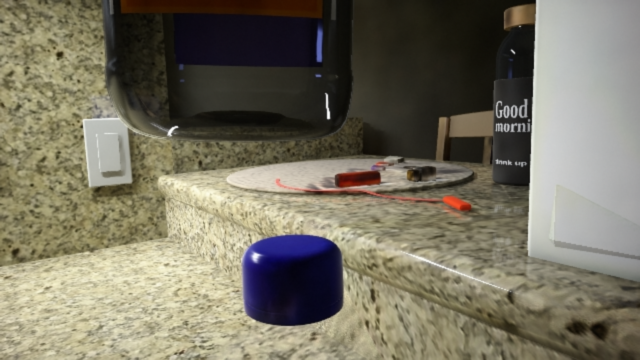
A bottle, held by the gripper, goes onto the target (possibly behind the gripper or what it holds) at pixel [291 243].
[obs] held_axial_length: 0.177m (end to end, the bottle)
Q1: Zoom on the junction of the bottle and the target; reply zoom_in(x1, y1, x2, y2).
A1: zoom_in(90, 0, 450, 360)
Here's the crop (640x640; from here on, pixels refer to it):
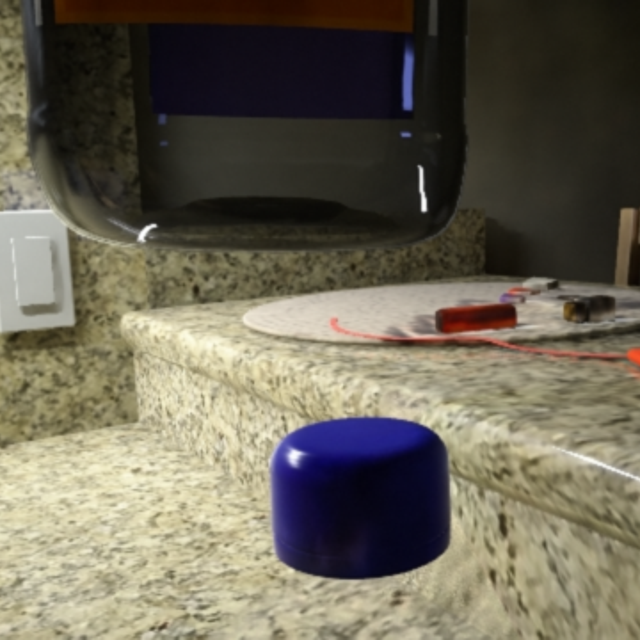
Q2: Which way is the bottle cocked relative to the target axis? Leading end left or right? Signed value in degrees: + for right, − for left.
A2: -2
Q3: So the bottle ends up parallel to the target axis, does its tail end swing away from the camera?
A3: yes
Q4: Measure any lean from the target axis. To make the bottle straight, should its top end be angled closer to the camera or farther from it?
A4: It should be angled farther from the camera.
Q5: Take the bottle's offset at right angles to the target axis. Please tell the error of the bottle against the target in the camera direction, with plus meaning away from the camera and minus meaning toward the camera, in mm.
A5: -5.7 mm
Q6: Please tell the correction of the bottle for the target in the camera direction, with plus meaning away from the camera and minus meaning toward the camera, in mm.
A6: +5.7 mm
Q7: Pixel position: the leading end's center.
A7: [267, 237]
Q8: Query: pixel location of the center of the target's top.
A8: [358, 432]
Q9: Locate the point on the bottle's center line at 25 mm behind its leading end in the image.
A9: [265, 73]
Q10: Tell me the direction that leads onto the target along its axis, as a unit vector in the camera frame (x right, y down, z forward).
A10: [0.03, 0.99, 0.13]
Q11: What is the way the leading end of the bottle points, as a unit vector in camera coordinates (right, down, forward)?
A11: [-0.02, 0.98, 0.18]
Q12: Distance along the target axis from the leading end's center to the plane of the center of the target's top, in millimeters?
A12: 33.9 mm
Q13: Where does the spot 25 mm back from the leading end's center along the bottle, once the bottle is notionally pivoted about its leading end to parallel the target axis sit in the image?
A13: [258, 74]
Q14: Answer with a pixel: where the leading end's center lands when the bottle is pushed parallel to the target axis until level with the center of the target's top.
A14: [278, 446]
